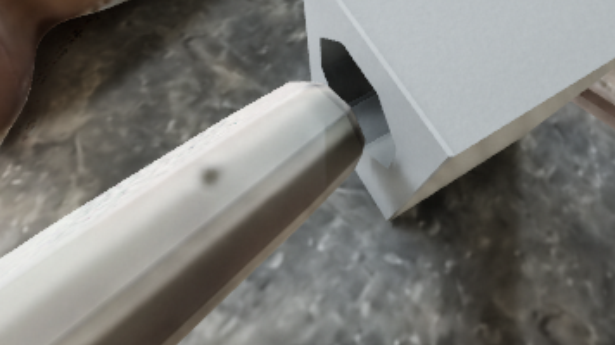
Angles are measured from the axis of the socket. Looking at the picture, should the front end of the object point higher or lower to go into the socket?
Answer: lower
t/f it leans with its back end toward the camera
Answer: true
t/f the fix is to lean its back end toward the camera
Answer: false
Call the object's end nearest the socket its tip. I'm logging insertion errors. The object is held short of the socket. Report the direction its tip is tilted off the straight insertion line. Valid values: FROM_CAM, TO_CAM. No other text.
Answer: FROM_CAM
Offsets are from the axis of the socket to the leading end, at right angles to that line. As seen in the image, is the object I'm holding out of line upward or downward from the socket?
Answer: downward
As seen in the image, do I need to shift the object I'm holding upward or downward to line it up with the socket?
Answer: upward
